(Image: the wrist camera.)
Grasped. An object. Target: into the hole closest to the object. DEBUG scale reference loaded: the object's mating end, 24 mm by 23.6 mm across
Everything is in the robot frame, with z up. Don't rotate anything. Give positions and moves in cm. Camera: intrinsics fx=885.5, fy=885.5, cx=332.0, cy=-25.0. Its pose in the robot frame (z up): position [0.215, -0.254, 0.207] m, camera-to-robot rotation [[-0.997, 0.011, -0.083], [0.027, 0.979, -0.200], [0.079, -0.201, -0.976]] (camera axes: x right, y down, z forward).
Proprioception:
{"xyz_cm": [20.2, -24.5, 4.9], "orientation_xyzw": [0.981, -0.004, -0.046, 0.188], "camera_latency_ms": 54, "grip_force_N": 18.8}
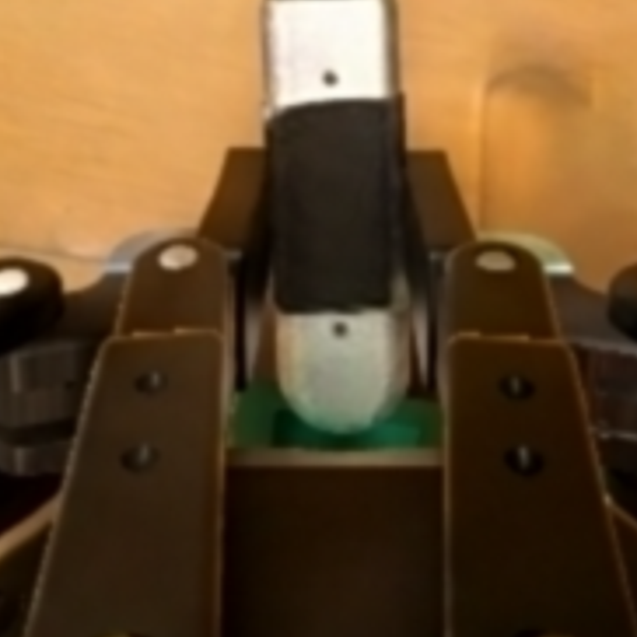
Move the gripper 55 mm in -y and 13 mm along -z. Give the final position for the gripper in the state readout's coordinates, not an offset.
[20.2, -30.0, 3.6]
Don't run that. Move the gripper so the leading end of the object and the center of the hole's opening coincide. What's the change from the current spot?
[0.1, 1.1, 1.1]
